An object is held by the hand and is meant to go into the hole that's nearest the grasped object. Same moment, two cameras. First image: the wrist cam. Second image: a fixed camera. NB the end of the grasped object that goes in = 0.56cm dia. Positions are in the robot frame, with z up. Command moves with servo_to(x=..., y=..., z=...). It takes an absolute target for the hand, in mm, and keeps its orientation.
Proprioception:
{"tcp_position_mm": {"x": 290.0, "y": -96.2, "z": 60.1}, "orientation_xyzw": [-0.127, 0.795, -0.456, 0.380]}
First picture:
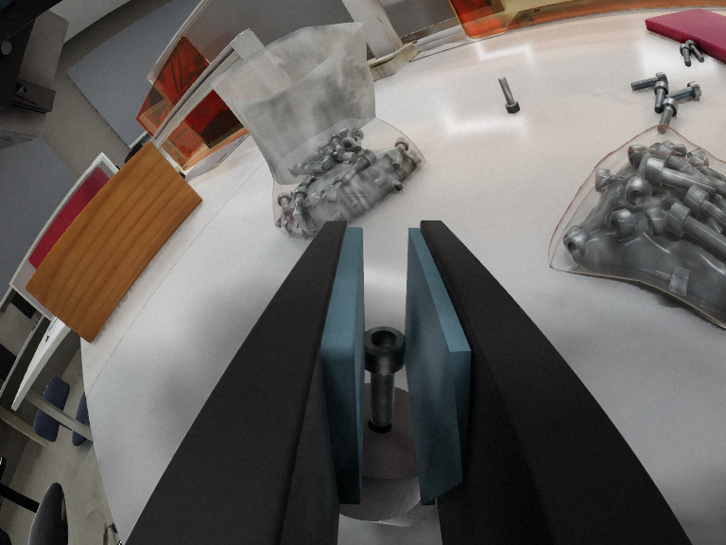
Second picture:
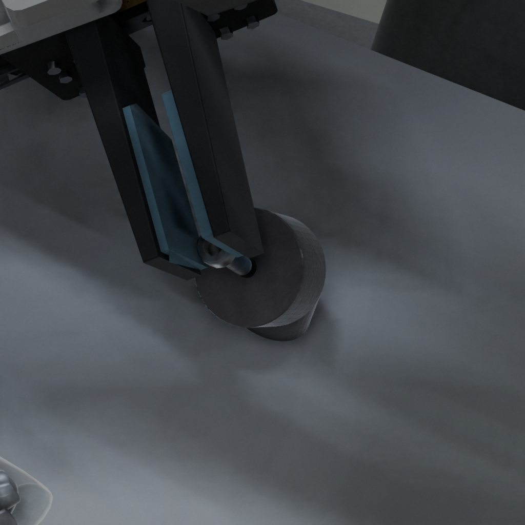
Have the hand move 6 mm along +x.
servo_to(x=296.0, y=-96.2, z=60.1)
